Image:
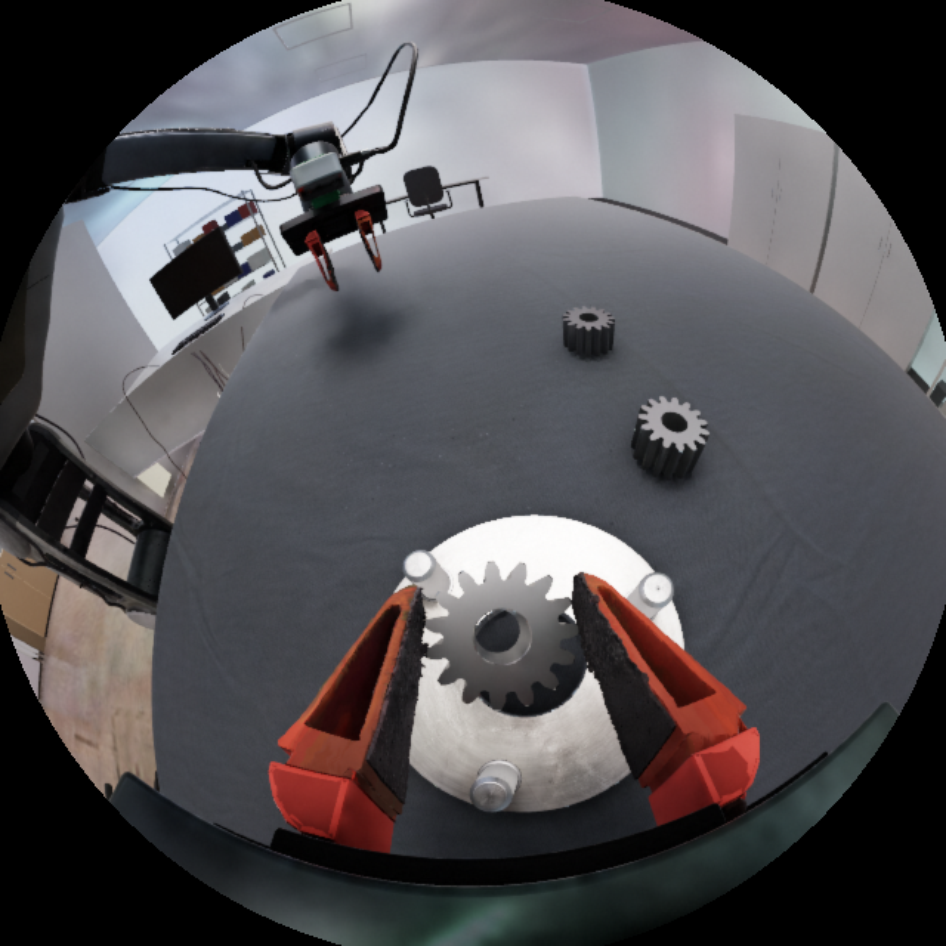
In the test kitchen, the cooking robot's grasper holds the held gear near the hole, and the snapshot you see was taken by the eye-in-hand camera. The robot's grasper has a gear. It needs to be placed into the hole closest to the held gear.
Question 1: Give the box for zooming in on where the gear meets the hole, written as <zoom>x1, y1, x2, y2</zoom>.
<zoom>370, 550, 610, 790</zoom>
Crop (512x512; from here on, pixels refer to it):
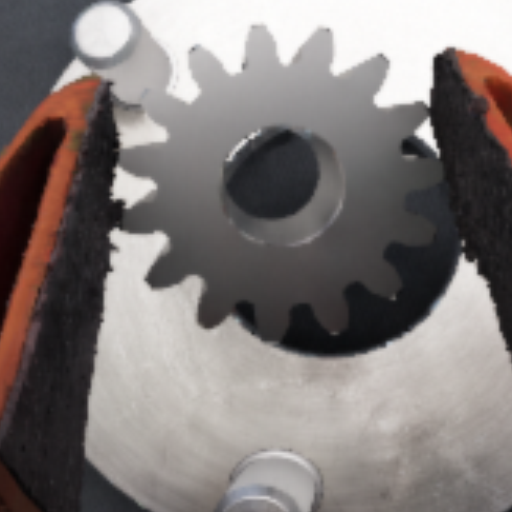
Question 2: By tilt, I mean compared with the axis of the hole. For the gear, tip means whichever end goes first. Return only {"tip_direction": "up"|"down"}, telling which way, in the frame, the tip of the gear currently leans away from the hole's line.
{"tip_direction": "up"}
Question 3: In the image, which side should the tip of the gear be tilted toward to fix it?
Right
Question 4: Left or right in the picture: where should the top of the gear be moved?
Left
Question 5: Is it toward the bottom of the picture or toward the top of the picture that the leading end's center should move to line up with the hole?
Down
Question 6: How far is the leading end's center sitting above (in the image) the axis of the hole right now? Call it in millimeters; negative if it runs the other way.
7.1
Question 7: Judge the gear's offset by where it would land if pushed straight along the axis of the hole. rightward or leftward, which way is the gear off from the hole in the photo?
leftward
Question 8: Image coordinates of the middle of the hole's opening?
[332, 231]
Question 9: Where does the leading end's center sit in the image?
[271, 173]
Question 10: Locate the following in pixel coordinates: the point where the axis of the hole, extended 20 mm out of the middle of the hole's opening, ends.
[327, 220]
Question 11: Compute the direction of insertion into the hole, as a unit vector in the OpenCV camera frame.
[0.19, 0.59, 0.78]
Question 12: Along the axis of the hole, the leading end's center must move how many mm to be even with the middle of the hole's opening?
Hard to tell from nearly end-on: about 22 to 38 mm. A side view would settle it.
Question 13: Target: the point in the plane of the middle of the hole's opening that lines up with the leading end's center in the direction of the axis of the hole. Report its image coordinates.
[290, 199]
